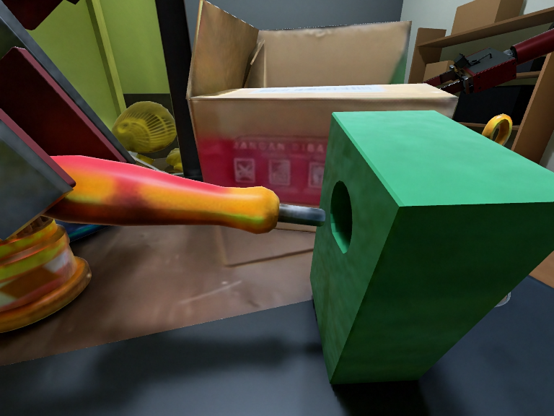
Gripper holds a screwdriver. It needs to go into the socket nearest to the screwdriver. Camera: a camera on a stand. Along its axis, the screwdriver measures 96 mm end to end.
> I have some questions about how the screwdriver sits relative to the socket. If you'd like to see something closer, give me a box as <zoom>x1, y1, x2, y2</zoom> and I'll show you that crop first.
<zoom>190, 100, 420, 330</zoom>
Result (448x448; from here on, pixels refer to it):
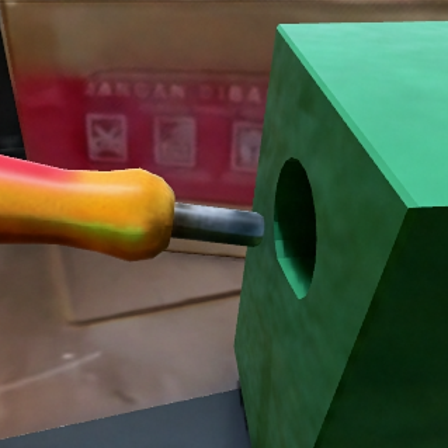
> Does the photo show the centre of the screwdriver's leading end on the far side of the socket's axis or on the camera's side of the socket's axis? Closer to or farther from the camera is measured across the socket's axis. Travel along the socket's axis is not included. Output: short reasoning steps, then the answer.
Leading end at [259, 230], socket at [292, 228]
Gap along the axis ≈ 3.1 mm
Pushed straight in, it lands at [276, 229]
Its miss has a component of 15.3 px away from the camera
Scale that way ≈ 1.62 px/mm
Offset = 15.3 / 1.62 = 9.4 mm
Answer: Far side
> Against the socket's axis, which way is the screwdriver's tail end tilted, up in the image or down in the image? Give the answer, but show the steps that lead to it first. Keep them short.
Leading end at [259, 230]
30 mm back along its center line: [92, 210]
If it were straight, that would be at [92, 235]
The difference has a component of 24.7 px up in the image
At about 5.7 px/mm, that's 24.7 / 5.7 = 4.3 mm
Its tail end leans asin(4.3 / 30) = 8° that way, so its leading end points down in the image
Answer: Up
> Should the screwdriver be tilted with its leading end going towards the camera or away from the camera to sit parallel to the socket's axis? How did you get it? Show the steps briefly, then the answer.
If it were straight, the screwdriver would be seen about 77° from end-on
It's seen about 73° from end-on
Its tail end leans 77 - 73 = 4° towards the camera, so its leading end points away from the camera
Answer: Towards
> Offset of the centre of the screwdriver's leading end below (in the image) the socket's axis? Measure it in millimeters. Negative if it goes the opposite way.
+0.1
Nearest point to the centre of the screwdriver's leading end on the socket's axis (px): [272, 229]
